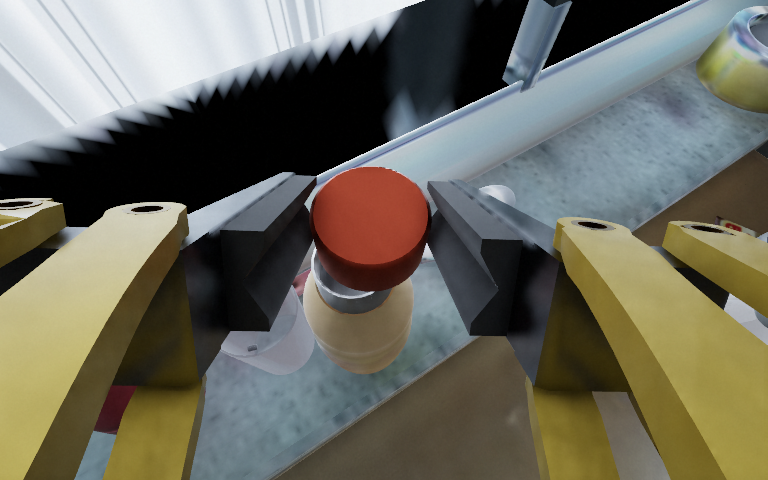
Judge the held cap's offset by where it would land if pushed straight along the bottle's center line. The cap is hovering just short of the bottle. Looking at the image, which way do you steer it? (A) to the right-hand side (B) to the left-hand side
B
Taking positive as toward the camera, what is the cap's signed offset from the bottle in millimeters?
+3.2 mm
